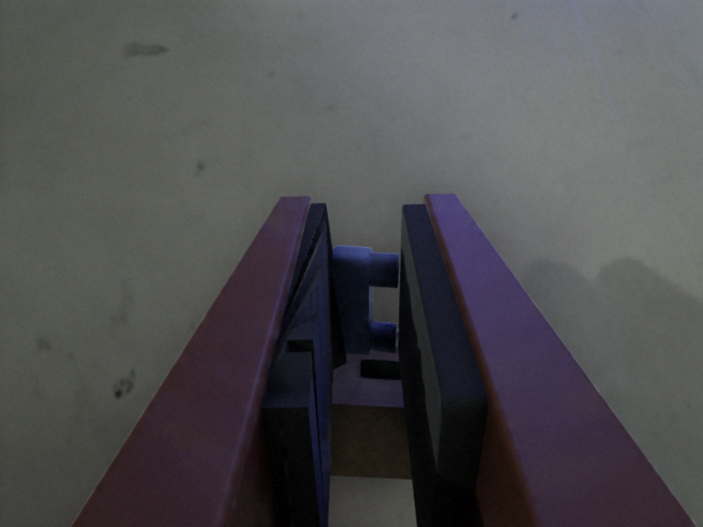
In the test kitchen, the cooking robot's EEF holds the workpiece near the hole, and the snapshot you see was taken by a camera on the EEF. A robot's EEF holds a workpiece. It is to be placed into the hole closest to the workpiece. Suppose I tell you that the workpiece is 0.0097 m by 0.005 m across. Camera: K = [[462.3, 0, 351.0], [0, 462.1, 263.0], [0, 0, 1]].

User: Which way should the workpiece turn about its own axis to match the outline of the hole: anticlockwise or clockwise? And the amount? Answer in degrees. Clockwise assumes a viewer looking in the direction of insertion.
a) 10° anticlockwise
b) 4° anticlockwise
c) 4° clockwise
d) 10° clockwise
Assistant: a
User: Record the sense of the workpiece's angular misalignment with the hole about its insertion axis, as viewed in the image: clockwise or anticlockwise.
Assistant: clockwise
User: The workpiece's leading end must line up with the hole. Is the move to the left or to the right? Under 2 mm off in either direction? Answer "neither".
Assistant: right
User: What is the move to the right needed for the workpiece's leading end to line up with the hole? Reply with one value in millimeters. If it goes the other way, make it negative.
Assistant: +4.3
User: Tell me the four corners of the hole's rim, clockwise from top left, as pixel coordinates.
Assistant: x=359, y=359, x=415, y=362, x=419, y=381, x=360, y=377
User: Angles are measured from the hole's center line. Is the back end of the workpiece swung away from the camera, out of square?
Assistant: No
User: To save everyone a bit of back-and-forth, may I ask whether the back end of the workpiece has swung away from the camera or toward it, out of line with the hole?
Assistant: Toward
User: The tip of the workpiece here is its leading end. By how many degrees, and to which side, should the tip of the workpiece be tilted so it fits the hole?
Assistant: 5° to the left
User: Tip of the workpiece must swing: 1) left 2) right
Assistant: 1
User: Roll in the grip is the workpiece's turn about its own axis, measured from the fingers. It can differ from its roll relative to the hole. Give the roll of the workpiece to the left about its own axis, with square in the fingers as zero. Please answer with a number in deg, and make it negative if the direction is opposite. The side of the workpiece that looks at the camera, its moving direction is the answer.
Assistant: +8
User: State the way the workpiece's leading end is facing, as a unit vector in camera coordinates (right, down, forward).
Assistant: [0.03, 0.84, 0.54]
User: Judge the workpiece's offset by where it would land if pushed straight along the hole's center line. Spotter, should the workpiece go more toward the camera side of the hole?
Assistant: No
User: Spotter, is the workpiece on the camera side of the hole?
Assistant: Yes
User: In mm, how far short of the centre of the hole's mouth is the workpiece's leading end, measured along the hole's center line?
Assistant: 9.0 mm
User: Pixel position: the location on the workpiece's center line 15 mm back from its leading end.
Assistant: x=364, y=272
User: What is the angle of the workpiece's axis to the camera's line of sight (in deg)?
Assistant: 46°
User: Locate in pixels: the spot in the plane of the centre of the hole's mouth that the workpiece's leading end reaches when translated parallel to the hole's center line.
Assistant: x=361, y=395
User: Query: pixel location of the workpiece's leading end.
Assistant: x=365, y=349
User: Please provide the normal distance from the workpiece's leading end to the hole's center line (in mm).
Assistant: 9.6 mm
